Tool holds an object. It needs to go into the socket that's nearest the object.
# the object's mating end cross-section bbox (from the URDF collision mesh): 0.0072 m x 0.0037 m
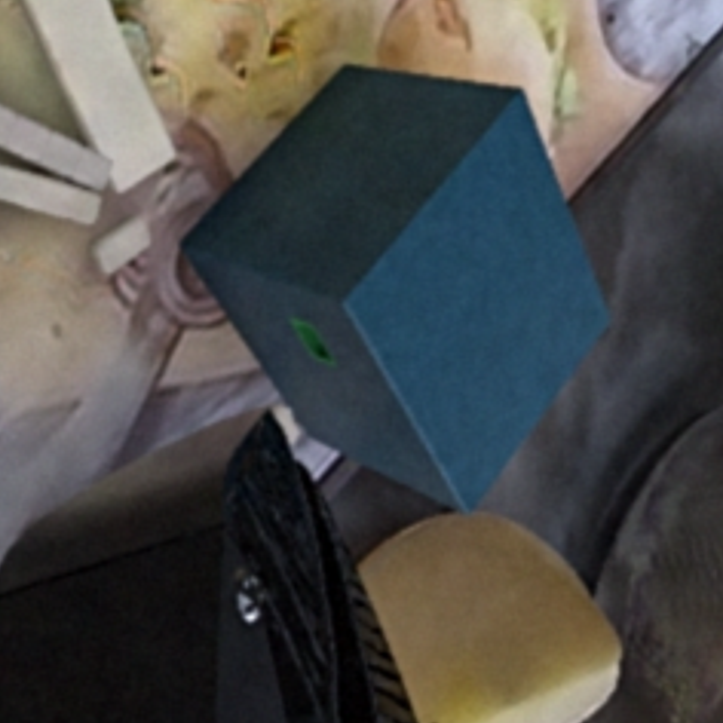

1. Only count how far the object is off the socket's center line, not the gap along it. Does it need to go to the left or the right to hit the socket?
left
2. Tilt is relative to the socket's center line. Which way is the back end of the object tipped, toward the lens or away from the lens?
Toward the lens
